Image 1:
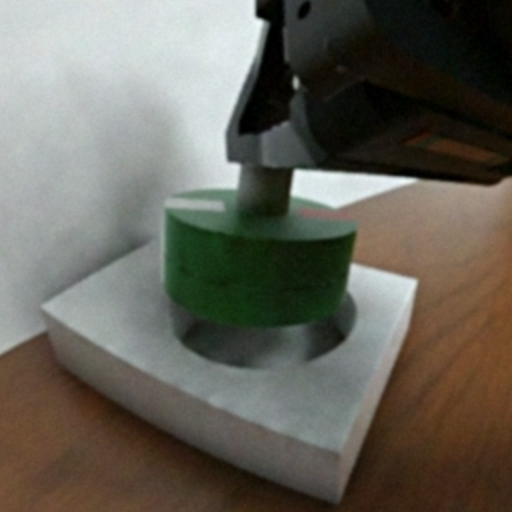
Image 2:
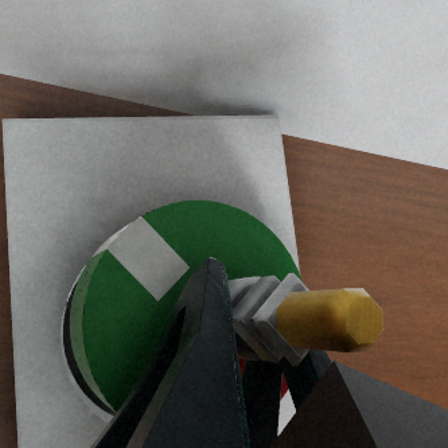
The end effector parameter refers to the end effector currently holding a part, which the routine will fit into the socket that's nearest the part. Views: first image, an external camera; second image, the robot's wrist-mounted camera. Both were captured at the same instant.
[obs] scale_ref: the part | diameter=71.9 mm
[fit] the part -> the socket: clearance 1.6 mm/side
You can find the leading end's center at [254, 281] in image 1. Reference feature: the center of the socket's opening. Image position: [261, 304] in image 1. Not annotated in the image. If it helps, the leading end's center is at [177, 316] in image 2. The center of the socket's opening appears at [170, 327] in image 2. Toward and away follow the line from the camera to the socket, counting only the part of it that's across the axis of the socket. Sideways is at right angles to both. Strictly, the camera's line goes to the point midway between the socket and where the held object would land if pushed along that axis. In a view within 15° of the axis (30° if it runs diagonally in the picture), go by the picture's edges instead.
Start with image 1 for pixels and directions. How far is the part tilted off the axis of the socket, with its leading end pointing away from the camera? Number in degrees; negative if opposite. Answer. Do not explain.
-6

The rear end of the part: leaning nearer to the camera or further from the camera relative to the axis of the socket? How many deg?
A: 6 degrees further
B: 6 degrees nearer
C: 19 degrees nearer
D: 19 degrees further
A

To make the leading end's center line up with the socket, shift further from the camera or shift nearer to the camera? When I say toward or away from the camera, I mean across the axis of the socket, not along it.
nearer

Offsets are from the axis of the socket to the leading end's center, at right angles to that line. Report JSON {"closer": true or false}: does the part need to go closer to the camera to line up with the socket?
{"closer": true}

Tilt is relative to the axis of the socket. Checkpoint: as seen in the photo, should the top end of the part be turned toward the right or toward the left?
left

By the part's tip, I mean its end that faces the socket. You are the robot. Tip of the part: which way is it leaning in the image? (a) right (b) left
b
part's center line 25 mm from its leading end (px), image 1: [260, 217]
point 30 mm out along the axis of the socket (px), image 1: [262, 231]
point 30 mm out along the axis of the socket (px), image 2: [186, 330]
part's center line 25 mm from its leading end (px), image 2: [202, 317]
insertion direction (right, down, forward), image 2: [-0.29, 0.18, 0.94]
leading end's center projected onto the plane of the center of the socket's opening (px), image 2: [173, 316]
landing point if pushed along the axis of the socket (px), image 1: [255, 299]

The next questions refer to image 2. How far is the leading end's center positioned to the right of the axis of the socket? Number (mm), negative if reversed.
+0.7

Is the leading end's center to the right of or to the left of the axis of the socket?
right
